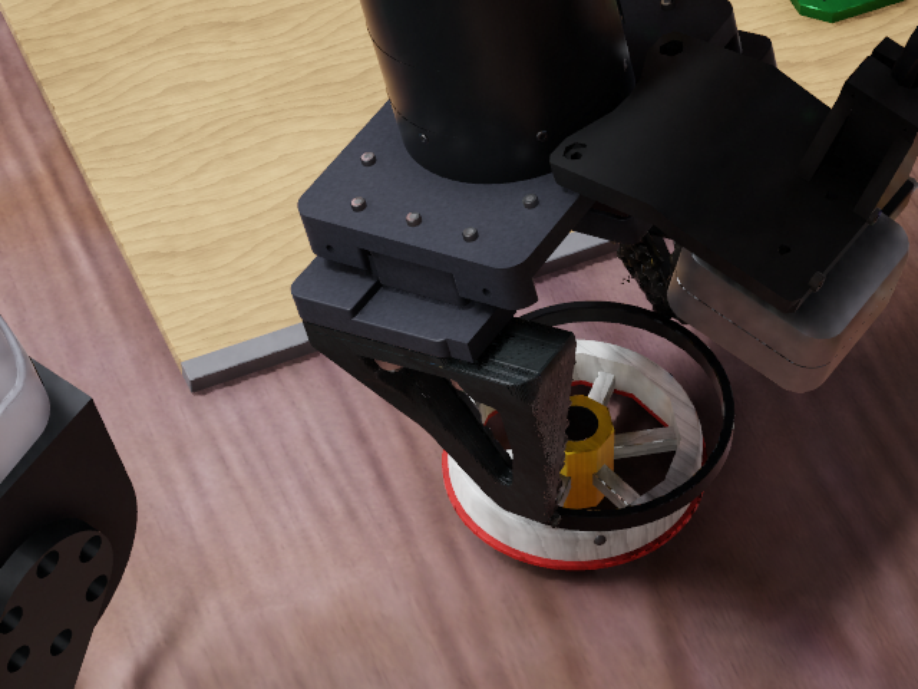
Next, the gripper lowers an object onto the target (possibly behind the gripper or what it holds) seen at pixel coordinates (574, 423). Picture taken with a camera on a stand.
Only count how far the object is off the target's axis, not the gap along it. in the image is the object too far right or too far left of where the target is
too far right

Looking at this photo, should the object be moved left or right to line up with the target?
It should be moved left.
